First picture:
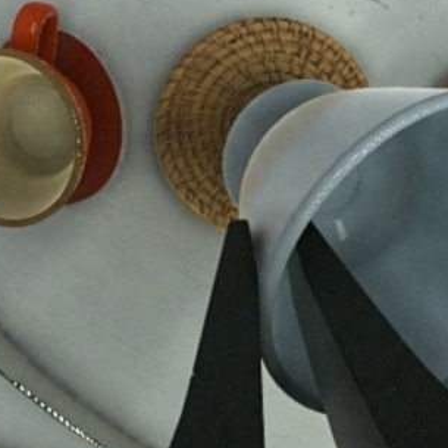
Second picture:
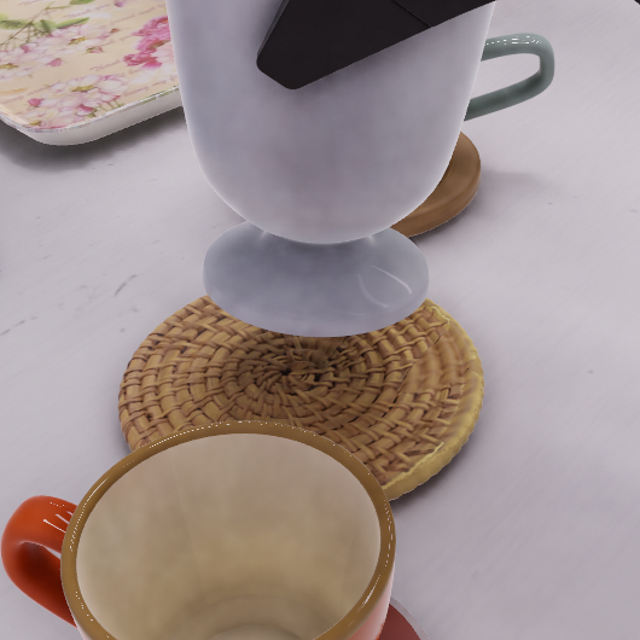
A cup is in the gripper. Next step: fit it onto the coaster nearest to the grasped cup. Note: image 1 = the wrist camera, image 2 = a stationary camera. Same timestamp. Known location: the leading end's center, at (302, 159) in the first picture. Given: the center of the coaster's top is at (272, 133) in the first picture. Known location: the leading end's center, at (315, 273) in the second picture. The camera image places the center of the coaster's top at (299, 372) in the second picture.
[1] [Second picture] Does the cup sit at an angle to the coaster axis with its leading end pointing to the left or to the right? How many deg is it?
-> 6° left

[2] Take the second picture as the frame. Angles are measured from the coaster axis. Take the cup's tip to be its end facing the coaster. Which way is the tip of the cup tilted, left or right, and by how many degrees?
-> Left, 6 degrees

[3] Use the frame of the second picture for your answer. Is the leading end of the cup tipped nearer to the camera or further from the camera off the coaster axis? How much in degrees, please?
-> 5° nearer

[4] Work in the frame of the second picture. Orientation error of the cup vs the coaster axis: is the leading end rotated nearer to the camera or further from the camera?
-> Nearer

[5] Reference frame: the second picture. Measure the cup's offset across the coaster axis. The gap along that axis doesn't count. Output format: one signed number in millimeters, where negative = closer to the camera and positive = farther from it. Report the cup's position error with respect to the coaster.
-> 5.9
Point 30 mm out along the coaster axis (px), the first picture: (285, 144)
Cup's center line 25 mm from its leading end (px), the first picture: (326, 180)
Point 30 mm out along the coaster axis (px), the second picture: (292, 292)
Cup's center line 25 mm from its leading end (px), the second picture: (319, 195)
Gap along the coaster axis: 31.4 mm
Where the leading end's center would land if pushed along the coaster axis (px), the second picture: (322, 358)
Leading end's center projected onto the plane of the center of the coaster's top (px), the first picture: (285, 146)
